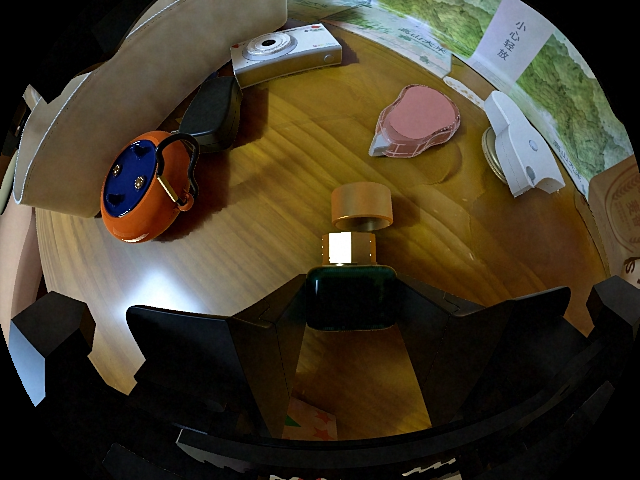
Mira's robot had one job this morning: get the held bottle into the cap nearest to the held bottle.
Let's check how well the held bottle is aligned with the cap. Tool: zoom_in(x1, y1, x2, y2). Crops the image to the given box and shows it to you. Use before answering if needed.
zoom_in(260, 180, 430, 350)
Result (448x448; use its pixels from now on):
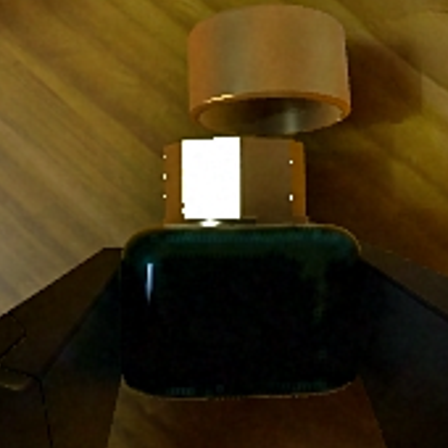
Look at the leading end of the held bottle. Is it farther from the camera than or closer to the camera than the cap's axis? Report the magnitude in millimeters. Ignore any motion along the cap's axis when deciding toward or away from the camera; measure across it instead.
Closer, 2.4 mm
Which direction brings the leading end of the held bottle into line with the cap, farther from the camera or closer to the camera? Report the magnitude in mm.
Farther, 2.4 mm
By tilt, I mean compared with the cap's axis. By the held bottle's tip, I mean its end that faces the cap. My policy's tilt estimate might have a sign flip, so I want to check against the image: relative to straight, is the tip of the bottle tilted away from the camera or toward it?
The tip is tilted toward the camera.
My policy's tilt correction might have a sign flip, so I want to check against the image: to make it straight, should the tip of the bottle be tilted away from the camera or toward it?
The tip should be tilted away from the camera.
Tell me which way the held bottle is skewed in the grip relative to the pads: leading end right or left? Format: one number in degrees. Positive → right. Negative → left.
1
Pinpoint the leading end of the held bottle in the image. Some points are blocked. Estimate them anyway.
(234, 143)
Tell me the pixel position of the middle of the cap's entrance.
(270, 117)
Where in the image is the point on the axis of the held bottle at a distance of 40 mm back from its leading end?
(235, 361)
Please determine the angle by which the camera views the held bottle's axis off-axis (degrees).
83°
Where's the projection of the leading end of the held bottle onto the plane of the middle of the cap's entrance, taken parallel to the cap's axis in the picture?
(233, 115)
